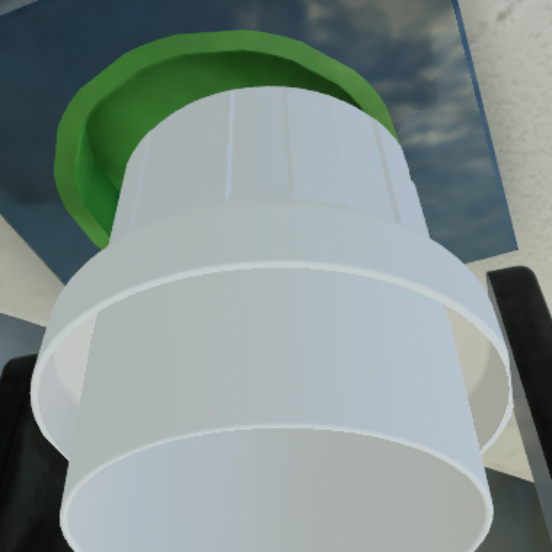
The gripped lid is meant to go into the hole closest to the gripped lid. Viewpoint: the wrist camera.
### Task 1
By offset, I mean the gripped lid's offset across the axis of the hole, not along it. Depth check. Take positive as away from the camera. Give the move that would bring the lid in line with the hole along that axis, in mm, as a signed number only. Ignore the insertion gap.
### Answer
-3.0

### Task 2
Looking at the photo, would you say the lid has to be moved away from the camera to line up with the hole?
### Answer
No
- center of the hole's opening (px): (228, 179)
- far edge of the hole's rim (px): (232, 278)
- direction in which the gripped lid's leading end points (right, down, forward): [-0.01, -0.66, 0.75]
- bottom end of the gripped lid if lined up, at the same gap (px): (228, 190)
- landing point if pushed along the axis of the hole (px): (266, 189)
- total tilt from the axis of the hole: 1 degree
